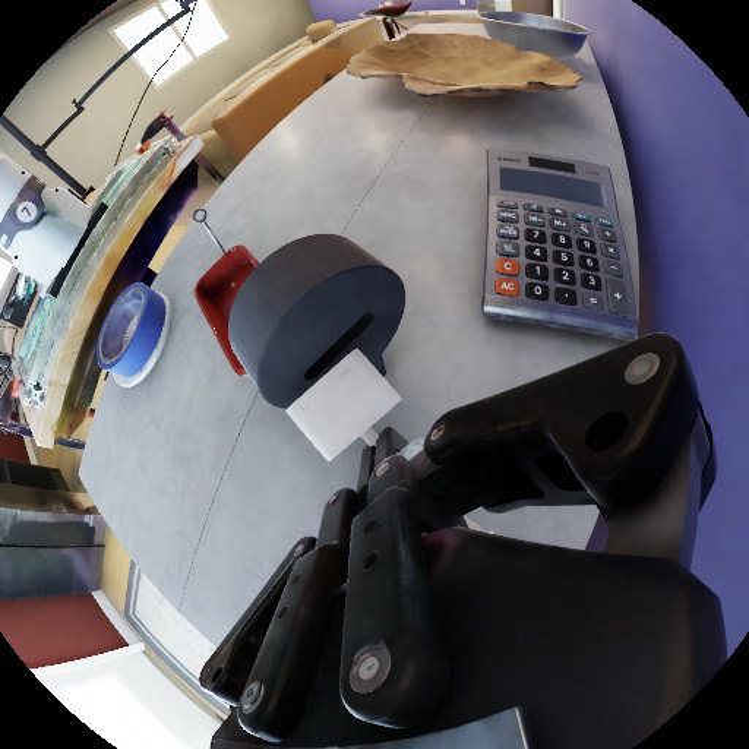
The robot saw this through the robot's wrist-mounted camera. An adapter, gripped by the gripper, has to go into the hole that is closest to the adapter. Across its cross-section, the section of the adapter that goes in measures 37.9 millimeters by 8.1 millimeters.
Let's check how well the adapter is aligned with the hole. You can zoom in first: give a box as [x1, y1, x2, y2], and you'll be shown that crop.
[200, 270, 380, 450]
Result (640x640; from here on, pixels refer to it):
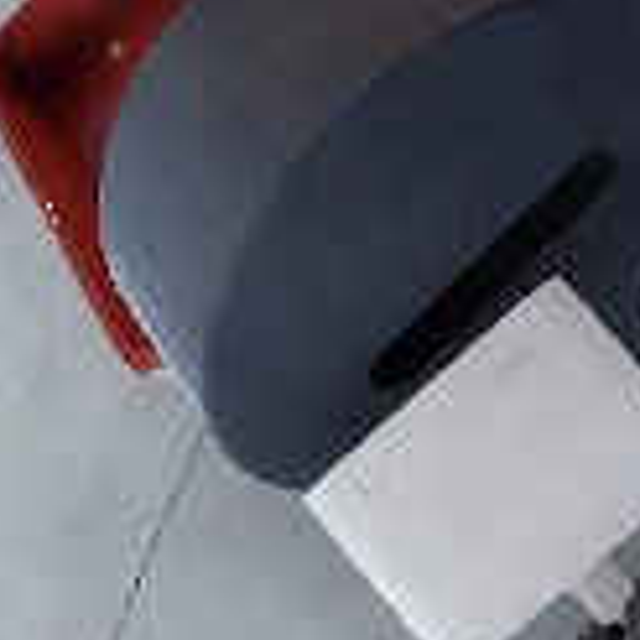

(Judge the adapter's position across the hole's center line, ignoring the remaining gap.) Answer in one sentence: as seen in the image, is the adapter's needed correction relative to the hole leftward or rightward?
Its needed correction is rightward.

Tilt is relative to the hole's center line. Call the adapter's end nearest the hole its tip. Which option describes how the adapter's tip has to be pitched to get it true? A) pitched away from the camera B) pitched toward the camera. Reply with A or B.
A

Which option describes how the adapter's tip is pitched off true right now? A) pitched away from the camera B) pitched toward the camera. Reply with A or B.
B

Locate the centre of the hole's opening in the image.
(495, 268)

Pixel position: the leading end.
(430, 390)

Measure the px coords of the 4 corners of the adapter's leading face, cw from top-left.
(296, 501), (554, 272), (561, 282), (318, 497)

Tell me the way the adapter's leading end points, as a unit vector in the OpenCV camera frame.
[-0.66, -0.75, 0.07]

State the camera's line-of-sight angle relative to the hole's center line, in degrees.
59 deg

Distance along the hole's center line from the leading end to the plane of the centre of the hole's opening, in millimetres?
6.4 mm

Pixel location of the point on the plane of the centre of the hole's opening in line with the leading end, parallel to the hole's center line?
(398, 351)

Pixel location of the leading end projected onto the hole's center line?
(529, 305)
